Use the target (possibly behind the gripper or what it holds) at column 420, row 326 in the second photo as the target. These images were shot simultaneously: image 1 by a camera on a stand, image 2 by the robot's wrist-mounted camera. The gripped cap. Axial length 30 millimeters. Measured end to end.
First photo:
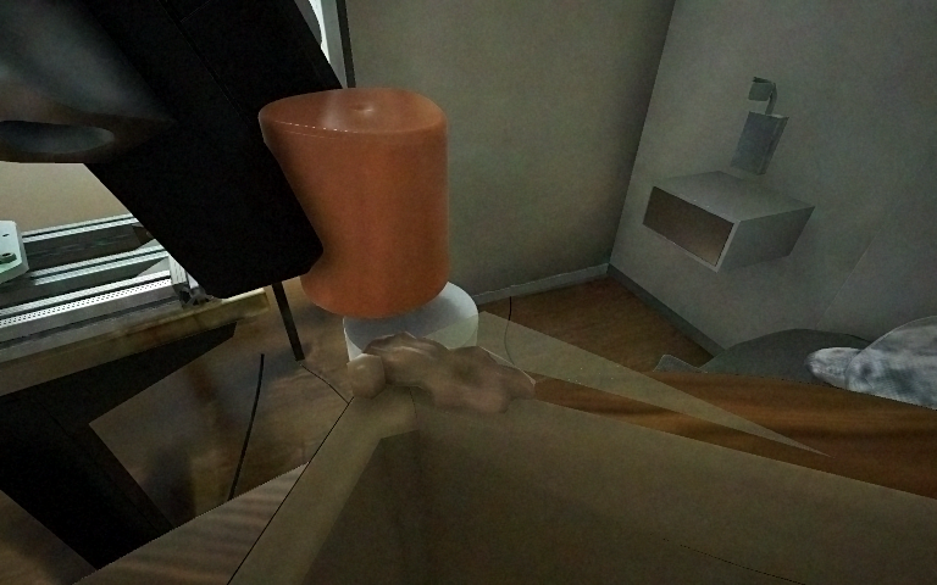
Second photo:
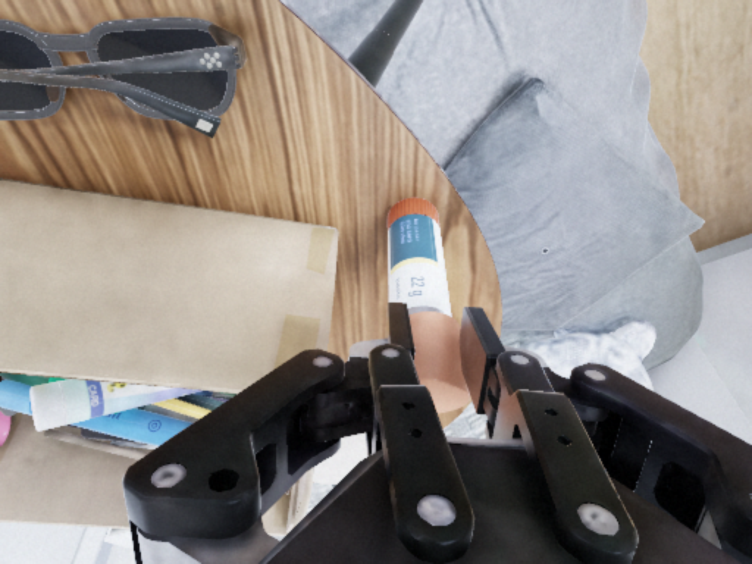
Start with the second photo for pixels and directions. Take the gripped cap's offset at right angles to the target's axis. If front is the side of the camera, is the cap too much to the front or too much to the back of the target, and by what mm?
Too much to the front, 7 mm.
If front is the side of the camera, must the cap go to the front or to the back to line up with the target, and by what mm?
To the back, 7 mm.
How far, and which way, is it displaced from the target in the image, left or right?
2 mm right
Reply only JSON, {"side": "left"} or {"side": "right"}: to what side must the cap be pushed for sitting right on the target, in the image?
{"side": "left"}
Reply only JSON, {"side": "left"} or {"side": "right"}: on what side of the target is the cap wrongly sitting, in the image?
{"side": "right"}
